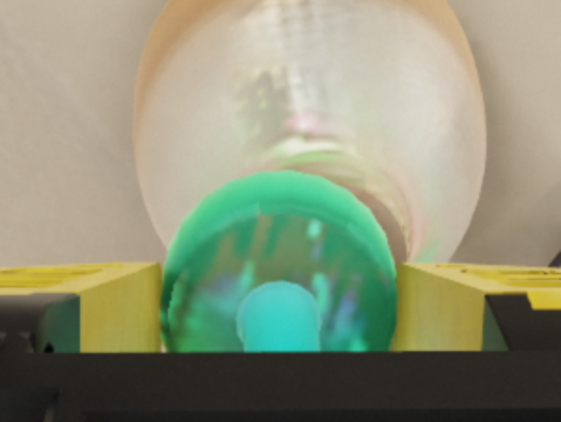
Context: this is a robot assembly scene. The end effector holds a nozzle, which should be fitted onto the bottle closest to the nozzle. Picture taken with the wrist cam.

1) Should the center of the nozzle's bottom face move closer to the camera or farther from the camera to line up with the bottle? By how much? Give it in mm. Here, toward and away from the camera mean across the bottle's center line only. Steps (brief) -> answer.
Leading end at [279, 278], bottle at [325, 260]
Gap along the axis ≈ 10.7 mm
Pushed straight on, it lands at [277, 247]
Its miss has a component of 18.8 px closer to the camera
Scale that way ≈ 6.43 px/mm
Offset = 18.8 / 6.43 = 2.9 mm
Final answer: farther, 2.9 mm

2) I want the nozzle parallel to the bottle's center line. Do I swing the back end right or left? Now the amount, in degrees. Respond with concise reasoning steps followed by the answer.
Leading end at [279, 278]
10 mm back along its center line: [279, 310]
If it were straight, that would be at [280, 310]
The difference has a component of 1.6 px left
At about 7.67 px/mm, that's 1.6 / 7.67 = 0.2 mm
Its back end leans asin(0.2 / 10) = 1° that way, so its leading end points right
Final answer: right, 1°
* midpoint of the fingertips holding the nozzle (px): [278, 311]
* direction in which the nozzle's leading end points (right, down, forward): [-0.09, -0.19, 0.98]
